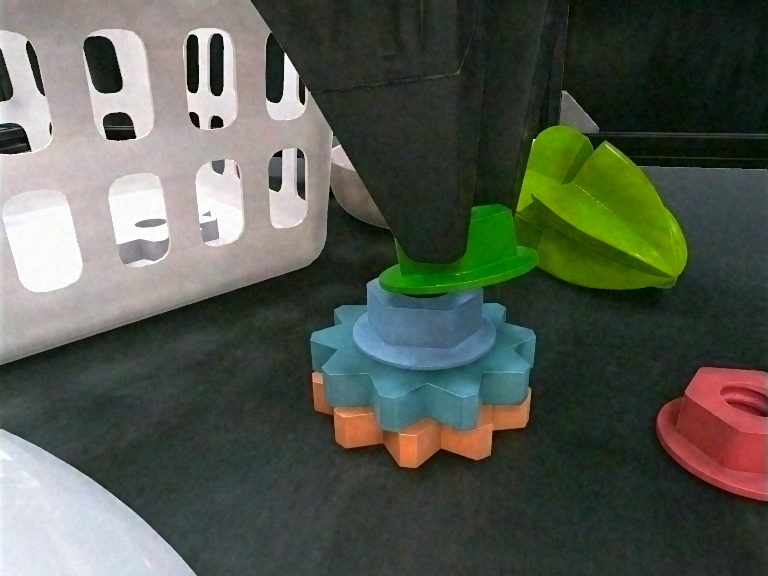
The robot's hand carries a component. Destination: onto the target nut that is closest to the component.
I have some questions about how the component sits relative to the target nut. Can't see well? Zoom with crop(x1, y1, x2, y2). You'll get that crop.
crop(310, 120, 630, 440)
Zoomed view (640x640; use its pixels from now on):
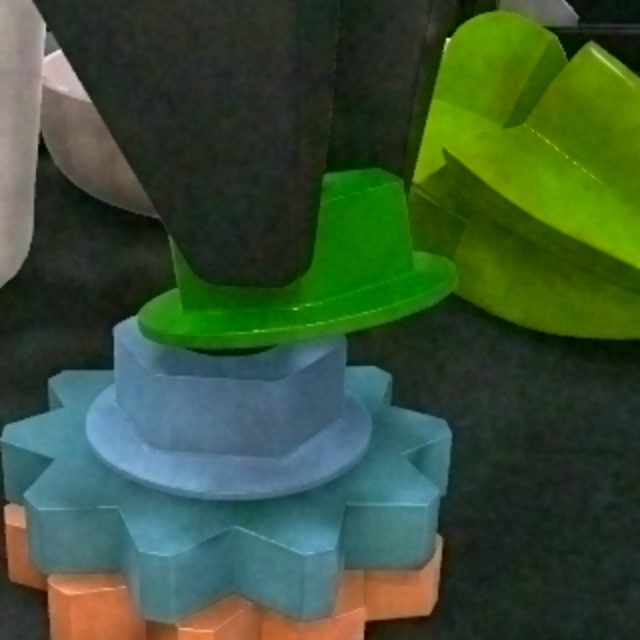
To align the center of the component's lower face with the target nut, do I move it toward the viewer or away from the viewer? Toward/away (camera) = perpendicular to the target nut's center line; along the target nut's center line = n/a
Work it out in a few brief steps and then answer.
Leading end at (295, 305), target nut at (229, 332)
Gap along the axis ≈ 6.1 mm
Pushed straight on, it lands at (293, 356)
Its miss has a component of 22.7 px toward the viewer
Scale that way ≈ 3.65 px/mm
Offset = 22.7 / 3.65 = 6.2 mm
Final answer: away
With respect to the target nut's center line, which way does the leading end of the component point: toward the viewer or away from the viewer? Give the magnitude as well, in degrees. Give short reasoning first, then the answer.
If it were straight, the component would be seen about 68° from end-on
It's seen about 77° from end-on
Its upper end leans 77 - 68 = 9° away from the viewer, so its leading end points toward the viewer
Final answer: 9° toward
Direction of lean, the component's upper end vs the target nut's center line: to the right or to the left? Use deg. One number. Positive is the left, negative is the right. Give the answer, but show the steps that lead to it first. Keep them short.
Leading end at (295, 305)
10 mm back along its center line: (281, 213)
If it were straight, that would be at (298, 216)
The difference has a component of 16.9 px to the left
At about 9.62 px/mm, that's 16.9 / 9.62 = 1.8 mm
Its upper end leans asin(1.8 / 10) = 10° that way, so its leading end points to the right
Final answer: +10
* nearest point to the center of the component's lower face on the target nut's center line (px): (229, 283)
